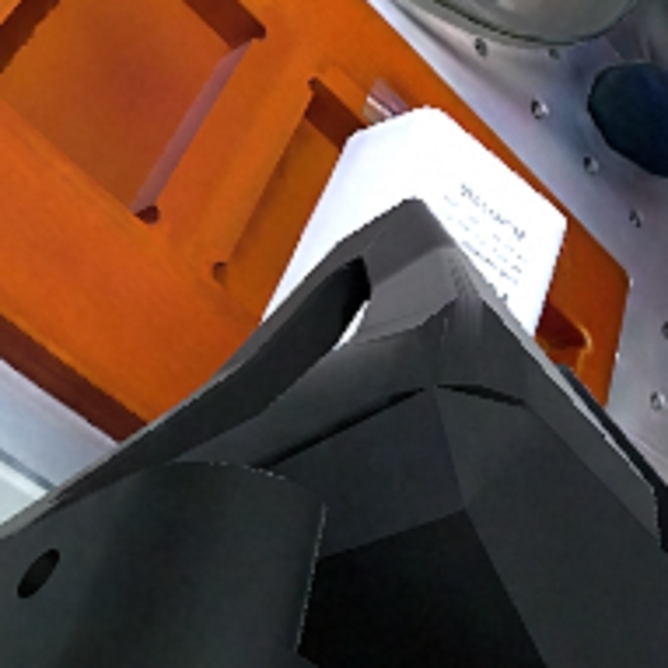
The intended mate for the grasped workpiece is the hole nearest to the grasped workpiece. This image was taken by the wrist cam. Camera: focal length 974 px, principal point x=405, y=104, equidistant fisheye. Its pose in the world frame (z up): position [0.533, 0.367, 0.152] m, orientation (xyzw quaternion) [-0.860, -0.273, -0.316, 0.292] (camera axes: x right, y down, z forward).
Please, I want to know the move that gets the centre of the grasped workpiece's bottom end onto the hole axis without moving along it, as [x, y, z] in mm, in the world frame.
[-2.6, 16.6, 0.0]

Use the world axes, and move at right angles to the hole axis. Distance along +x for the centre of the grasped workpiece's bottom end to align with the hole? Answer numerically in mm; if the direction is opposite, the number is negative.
-3

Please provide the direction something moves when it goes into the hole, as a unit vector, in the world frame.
[0.00, 0.00, -1.00]

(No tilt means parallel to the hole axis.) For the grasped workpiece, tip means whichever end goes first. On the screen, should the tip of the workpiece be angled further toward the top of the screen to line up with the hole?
No

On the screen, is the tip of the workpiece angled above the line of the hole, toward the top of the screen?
Yes

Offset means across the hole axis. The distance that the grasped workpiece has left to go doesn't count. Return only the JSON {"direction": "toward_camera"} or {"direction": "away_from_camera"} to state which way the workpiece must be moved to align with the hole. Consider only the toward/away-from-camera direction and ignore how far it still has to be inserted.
{"direction": "away_from_camera"}

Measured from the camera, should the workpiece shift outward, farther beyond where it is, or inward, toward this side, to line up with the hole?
Outward

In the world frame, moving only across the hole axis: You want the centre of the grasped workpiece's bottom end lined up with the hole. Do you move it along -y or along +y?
+y

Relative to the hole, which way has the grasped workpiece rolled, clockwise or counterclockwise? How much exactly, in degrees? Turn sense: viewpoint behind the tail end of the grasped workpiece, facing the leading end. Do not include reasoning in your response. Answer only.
counterclockwise, 4°

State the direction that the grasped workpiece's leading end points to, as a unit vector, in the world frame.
[0.03, 0.17, -0.99]

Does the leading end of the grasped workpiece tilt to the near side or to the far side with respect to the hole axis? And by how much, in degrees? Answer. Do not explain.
far side, 9°

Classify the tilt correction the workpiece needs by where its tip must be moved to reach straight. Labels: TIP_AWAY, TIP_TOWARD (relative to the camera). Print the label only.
TIP_TOWARD

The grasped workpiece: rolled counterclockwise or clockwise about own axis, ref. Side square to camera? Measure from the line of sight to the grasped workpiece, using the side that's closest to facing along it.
clockwise
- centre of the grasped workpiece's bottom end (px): x=366, y=308
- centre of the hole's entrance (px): x=342, y=235
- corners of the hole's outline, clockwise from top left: x=314, y=72, x=447, y=202, x=374, y=407, x=207, y=276
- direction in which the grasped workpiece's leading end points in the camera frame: [-0.62, 0.23, 0.75]
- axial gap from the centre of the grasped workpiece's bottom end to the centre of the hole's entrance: 11 mm
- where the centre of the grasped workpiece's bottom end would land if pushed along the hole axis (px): x=320, y=320
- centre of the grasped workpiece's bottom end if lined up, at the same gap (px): x=387, y=219
